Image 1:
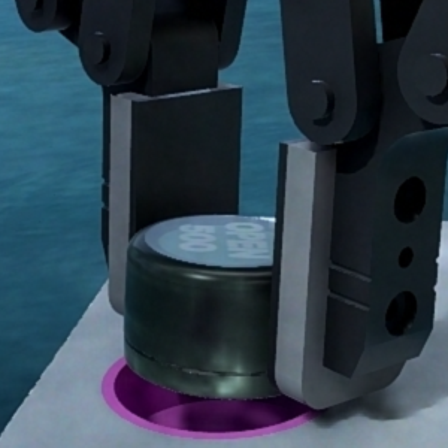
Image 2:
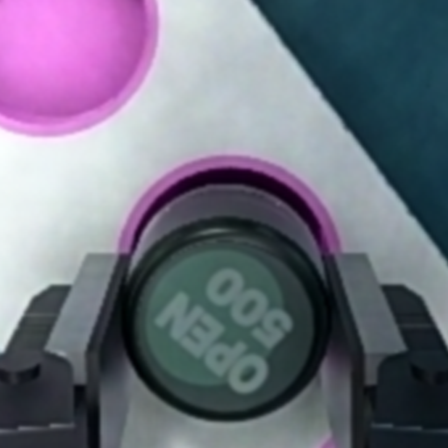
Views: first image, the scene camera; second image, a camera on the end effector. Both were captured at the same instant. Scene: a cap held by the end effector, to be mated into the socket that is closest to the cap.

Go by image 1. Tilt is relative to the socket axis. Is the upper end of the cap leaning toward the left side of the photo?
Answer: No
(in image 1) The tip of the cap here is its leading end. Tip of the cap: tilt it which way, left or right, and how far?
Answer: 5.3° to the right
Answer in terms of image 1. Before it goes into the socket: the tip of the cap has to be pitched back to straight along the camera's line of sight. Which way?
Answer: Away from the lens
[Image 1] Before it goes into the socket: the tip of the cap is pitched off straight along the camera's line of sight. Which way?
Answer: Toward the lens
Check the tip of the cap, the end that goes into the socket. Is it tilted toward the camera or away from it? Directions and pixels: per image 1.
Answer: Toward the camera
